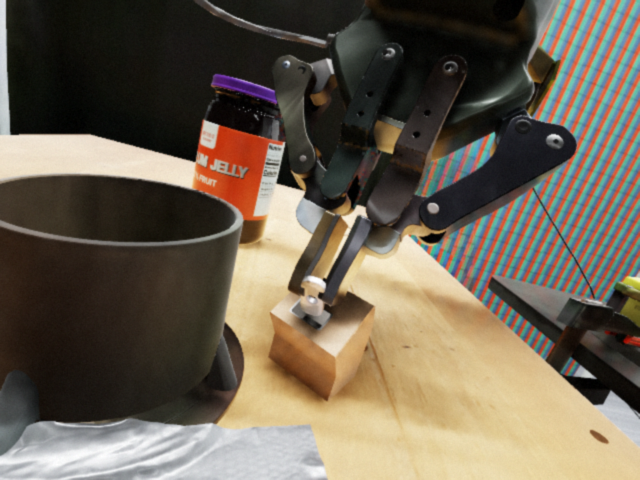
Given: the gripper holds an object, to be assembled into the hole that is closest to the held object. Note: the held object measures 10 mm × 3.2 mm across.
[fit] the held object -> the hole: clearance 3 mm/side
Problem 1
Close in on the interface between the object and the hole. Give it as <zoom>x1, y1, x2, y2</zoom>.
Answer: <zoom>240, 250, 340, 350</zoom>
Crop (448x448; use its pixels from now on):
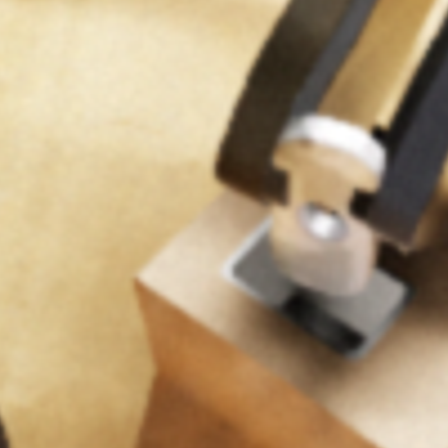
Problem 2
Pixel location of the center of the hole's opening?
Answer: x=317, y=280
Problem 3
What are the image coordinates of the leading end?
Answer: x=321, y=278
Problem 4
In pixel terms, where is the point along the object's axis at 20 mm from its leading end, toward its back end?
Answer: x=331, y=158
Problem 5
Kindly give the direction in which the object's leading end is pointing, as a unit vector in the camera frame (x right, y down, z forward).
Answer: [-0.06, 0.69, 0.72]
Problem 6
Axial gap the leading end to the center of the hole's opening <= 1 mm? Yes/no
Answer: yes
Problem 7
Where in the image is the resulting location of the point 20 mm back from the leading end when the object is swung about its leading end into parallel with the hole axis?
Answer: x=308, y=149
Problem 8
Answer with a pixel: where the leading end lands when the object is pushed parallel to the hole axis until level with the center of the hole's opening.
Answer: x=321, y=281
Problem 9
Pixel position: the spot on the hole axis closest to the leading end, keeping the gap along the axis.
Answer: x=316, y=277
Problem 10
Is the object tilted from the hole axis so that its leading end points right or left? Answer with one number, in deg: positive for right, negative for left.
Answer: -6
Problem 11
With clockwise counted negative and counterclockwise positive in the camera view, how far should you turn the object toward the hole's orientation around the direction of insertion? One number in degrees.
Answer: -19°
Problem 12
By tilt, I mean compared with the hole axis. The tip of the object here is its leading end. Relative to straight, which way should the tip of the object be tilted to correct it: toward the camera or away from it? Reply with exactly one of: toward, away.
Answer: toward
